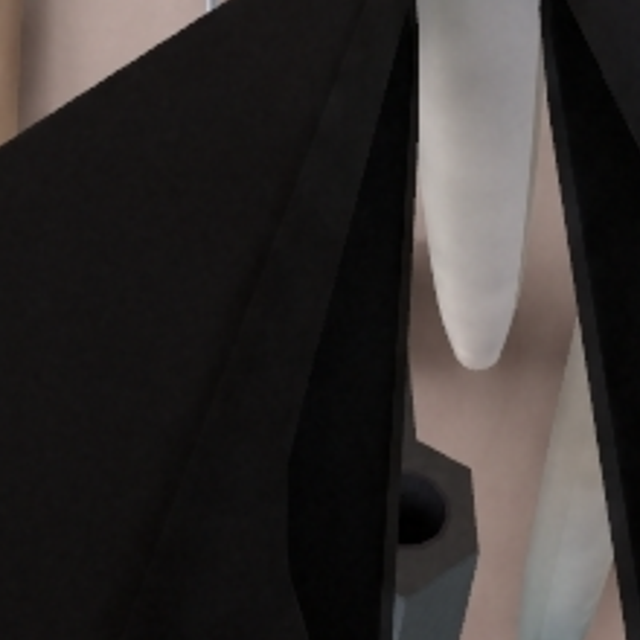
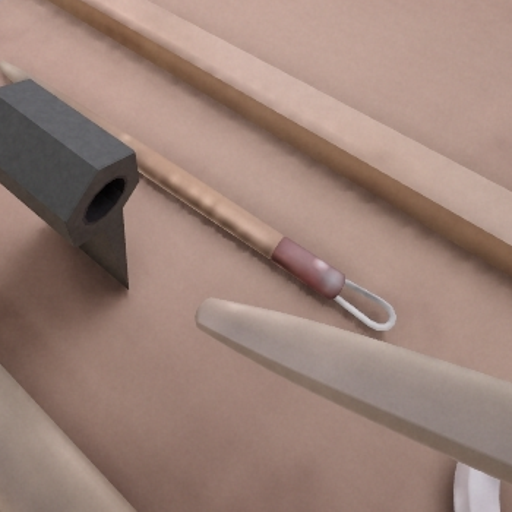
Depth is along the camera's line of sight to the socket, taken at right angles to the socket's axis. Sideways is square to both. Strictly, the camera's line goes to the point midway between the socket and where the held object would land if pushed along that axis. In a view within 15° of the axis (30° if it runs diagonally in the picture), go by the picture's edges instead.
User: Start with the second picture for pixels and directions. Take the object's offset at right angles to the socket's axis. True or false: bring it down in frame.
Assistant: False
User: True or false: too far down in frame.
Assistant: True
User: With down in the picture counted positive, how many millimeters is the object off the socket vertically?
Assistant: 7 mm
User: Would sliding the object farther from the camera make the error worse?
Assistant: No
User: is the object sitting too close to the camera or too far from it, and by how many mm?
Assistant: too close to the camera, 3 mm
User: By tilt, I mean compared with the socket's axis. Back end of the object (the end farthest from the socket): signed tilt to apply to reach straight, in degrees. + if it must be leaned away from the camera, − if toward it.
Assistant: 18°
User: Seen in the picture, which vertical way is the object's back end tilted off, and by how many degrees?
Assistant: Up, 17°
